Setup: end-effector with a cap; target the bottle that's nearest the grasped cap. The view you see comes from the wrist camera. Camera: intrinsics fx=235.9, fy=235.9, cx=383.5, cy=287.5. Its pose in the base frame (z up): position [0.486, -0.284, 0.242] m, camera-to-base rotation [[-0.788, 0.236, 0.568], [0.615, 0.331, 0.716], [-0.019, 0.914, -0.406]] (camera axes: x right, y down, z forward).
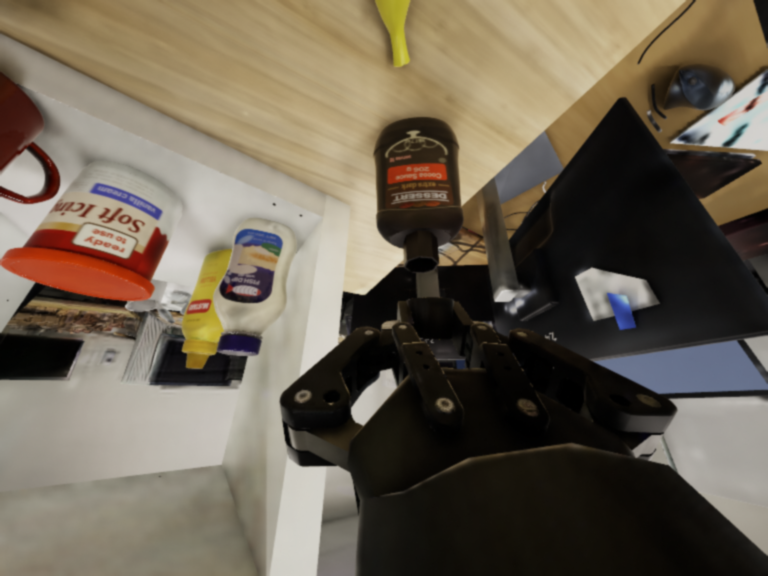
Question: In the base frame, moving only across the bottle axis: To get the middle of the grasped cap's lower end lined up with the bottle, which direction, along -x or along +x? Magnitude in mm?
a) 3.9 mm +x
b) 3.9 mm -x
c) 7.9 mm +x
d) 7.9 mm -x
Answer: a
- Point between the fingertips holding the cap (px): (426, 313)
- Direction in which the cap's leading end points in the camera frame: [0.01, -0.98, 0.18]
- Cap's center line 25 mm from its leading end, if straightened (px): (431, 335)
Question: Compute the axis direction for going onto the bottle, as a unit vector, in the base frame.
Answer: [0.00, 0.00, -1.00]
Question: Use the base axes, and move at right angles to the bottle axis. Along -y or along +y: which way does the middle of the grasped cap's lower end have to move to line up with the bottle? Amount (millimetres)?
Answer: -y, 2.4 mm
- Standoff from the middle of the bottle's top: 28.1 mm
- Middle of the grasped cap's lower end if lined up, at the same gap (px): (423, 300)
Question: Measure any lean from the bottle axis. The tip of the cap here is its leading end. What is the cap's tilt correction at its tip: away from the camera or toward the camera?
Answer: The tip needs 14° away from the camera.
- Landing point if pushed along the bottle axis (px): (427, 265)
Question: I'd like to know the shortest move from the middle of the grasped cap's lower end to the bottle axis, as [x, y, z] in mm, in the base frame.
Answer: [3.9, -2.4, 0.0]
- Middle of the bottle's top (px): (421, 265)
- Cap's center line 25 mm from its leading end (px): (430, 336)
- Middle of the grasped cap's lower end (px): (429, 300)
